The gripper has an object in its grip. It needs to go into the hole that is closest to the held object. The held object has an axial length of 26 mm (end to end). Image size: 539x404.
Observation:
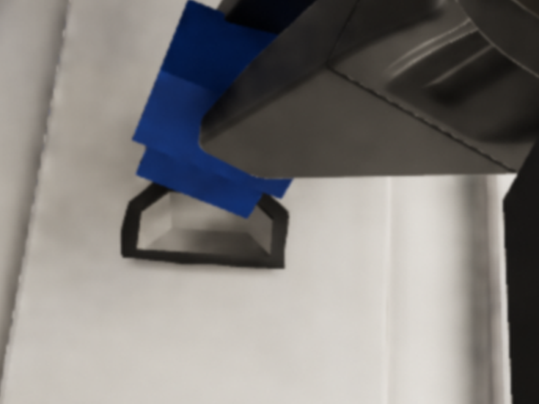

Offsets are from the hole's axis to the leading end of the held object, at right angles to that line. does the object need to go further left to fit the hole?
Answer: no

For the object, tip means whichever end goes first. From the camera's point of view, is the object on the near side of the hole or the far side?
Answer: The far side.

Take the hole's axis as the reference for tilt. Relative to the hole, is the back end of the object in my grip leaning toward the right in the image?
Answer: Yes

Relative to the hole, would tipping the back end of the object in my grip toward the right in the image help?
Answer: No

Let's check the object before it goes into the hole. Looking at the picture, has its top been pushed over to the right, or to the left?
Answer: Right
